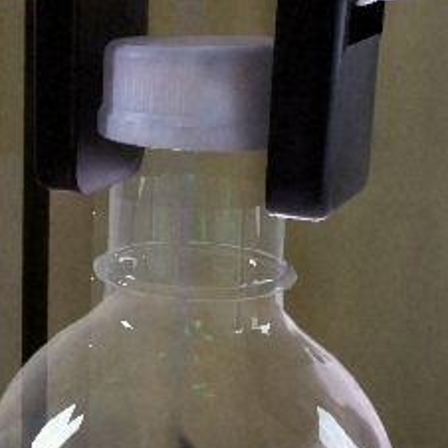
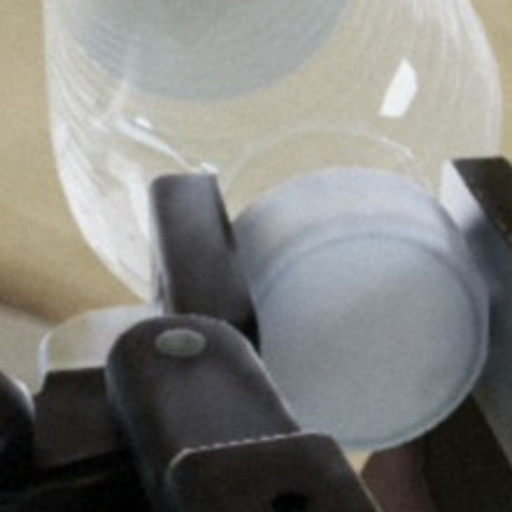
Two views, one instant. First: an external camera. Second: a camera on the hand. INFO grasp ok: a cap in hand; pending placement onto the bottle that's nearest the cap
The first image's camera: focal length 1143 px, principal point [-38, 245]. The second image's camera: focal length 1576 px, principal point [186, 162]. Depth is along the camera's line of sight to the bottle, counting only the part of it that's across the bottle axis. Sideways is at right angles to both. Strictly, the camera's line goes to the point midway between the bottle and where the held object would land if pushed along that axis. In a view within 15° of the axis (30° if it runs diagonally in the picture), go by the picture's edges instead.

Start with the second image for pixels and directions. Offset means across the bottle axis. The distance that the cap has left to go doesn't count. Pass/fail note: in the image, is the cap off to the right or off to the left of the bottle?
Off to the left
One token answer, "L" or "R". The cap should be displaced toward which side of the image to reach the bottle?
R
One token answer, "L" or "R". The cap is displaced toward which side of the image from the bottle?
L
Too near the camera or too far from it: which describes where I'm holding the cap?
Too near the camera.
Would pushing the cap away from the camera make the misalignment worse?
No
